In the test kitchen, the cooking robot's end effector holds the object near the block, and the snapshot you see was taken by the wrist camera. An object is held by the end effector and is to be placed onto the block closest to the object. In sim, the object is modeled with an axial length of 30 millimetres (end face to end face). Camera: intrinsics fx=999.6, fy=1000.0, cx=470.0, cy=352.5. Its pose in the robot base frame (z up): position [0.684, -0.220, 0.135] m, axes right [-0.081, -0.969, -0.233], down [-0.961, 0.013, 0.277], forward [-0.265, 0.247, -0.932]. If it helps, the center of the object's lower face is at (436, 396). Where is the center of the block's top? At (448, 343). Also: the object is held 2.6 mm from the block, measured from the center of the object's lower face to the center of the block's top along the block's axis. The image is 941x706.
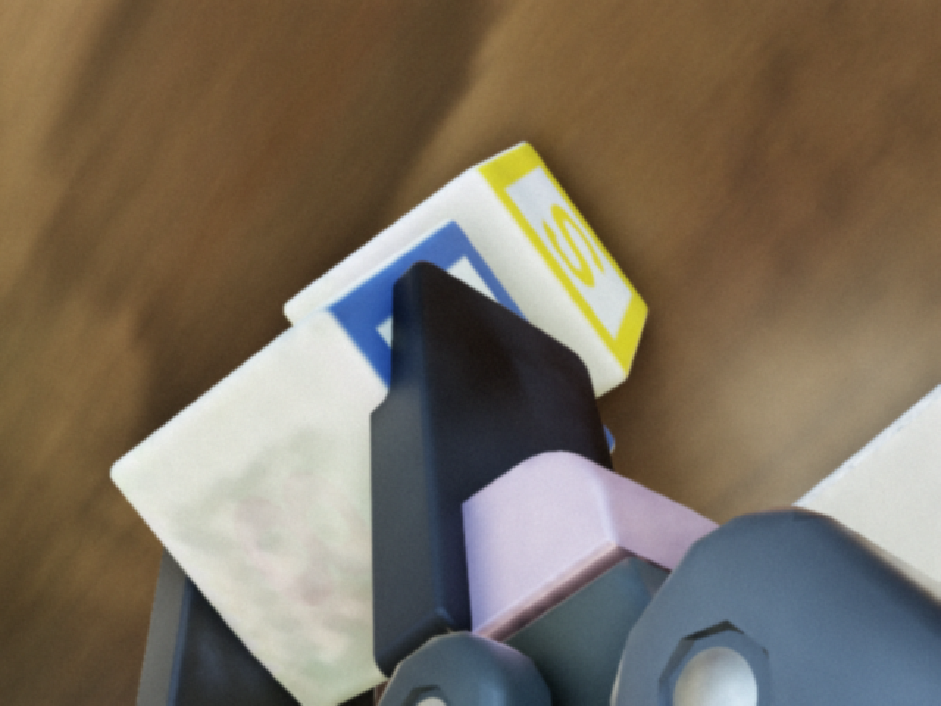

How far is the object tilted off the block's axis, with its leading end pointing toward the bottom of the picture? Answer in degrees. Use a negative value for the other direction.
-5
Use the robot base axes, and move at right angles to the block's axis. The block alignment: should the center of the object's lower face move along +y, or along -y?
-y
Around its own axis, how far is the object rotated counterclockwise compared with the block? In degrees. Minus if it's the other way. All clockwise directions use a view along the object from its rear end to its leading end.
-1
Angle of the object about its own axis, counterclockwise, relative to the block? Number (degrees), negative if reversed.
-1
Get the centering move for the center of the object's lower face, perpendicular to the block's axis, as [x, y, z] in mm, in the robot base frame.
[5.4, -1.2, 0.0]
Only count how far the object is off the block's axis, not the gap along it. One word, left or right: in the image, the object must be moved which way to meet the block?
right
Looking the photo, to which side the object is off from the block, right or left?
Left
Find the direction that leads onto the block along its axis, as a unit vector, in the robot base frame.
[0.00, 0.00, -1.00]
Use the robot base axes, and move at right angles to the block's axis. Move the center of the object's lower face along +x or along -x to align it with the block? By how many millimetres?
5 mm +x
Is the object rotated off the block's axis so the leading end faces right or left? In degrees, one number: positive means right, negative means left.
5
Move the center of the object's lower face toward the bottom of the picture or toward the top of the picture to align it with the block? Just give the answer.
up
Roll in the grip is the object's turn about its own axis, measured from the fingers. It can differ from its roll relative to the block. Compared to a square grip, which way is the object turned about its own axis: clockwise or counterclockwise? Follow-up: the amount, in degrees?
8° clockwise
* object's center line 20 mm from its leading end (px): (361, 480)
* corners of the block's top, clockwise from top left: (276, 309), (470, 158), (631, 379), (427, 508)
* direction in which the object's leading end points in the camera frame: [0.32, -0.36, 0.88]
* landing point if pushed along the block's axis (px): (442, 389)
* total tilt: 7°
